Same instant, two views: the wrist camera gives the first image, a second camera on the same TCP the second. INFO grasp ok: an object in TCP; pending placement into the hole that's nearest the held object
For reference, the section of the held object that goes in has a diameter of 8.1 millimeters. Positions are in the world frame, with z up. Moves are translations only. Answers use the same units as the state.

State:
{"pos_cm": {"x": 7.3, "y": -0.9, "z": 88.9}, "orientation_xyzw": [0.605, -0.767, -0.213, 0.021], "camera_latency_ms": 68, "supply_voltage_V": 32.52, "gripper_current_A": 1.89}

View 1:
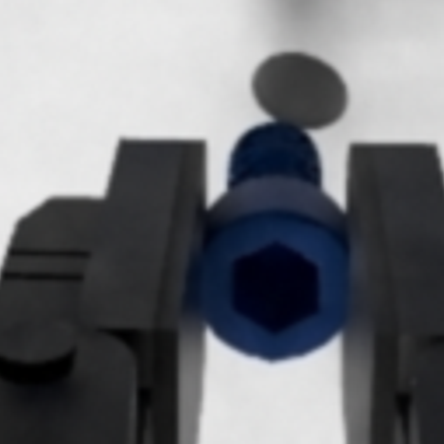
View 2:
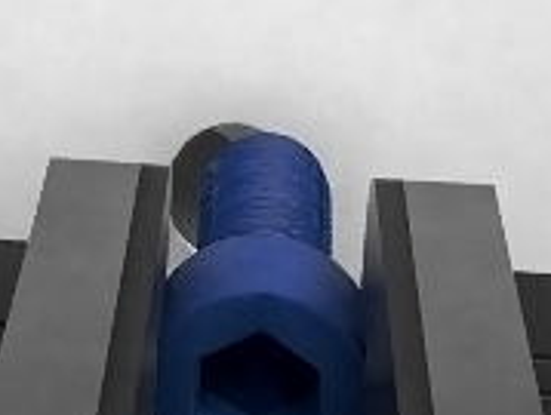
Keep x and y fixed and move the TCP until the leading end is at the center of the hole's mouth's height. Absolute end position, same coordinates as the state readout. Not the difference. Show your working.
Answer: Now at {"x": 7.3, "y": -0.9, "z": 88.9}
Move by {"x": 0.0, "y": 0.0, "z": -1.0}
x: 7.3 + 0.0 = 7.3
y: -0.9 + 0.0 = -0.9
z: 88.9 - 1.0 = 87.9
=> {"x": 7.3, "y": -0.9, "z": 87.9}
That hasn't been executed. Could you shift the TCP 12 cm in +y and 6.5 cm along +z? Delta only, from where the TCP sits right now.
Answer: {"x": 0.0, "y": 12.0, "z": 6.5}
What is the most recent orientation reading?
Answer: [0.605, -0.767, -0.213, 0.021]
